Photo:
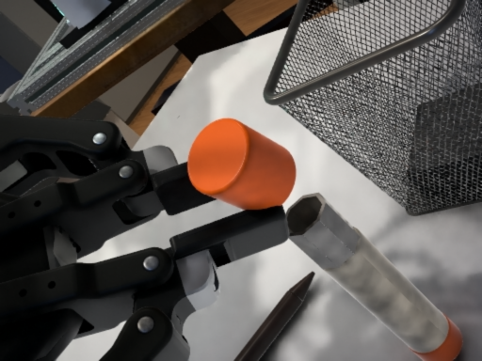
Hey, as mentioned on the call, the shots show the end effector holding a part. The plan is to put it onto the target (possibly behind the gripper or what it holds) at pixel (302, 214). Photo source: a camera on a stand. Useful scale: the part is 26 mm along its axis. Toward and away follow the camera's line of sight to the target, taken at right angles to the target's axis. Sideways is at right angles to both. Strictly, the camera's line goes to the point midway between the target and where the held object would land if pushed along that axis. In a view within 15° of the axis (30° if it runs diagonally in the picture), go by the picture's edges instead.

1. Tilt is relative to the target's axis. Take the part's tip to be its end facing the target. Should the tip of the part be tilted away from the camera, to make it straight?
No

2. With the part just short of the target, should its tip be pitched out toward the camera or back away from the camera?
Out toward the camera

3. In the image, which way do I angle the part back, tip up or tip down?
Tip down
